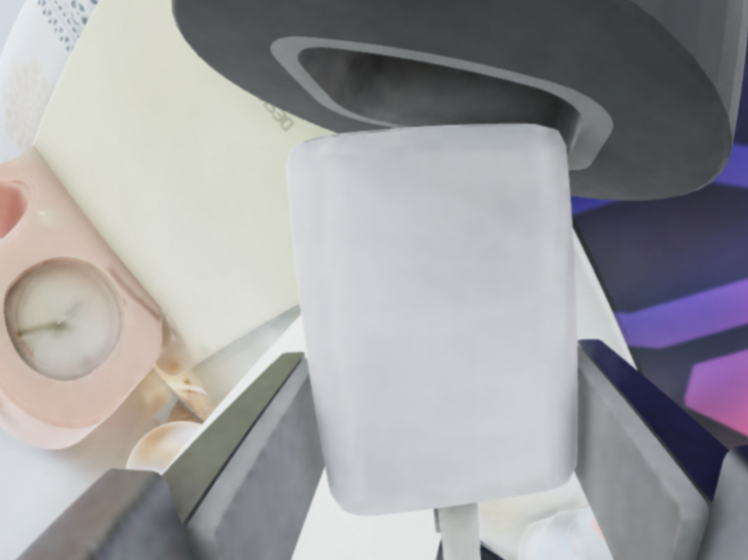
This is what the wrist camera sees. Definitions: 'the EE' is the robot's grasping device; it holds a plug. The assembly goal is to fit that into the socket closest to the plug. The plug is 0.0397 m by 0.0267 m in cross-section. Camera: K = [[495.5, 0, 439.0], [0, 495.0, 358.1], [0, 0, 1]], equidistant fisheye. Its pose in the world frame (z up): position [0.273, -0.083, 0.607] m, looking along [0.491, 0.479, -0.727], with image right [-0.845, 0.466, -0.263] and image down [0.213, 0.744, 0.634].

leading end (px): [422, 140]
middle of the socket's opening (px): [440, 105]
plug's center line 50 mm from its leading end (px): [448, 450]
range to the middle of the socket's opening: 8.3 cm
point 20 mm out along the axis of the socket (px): [403, 220]
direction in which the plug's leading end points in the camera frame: [-0.08, -0.97, -0.24]
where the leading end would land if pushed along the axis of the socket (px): [436, 97]
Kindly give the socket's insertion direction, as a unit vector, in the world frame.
[-0.51, -0.64, -0.57]
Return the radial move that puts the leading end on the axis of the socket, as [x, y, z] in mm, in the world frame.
[1.1, 1.6, -2.7]
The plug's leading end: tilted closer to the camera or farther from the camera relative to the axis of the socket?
closer
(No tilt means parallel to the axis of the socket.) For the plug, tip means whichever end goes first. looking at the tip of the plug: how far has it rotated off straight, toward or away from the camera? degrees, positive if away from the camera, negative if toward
-3°
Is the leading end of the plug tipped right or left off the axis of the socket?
left
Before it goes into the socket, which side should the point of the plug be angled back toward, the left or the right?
It should be angled back toward the right.
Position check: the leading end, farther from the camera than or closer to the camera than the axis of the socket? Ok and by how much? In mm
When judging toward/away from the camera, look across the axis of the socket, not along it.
closer, 3.2 mm
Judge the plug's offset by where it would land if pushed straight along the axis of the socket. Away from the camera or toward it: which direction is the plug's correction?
Away from the camera.
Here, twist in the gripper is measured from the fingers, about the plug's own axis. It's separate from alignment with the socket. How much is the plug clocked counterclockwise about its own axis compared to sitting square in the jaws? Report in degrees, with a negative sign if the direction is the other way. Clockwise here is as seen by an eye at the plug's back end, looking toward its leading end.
-7
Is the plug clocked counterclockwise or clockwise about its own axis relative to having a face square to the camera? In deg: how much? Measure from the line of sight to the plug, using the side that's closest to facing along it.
clockwise, 6°
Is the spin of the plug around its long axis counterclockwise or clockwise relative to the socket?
clockwise
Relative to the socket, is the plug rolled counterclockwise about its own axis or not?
no
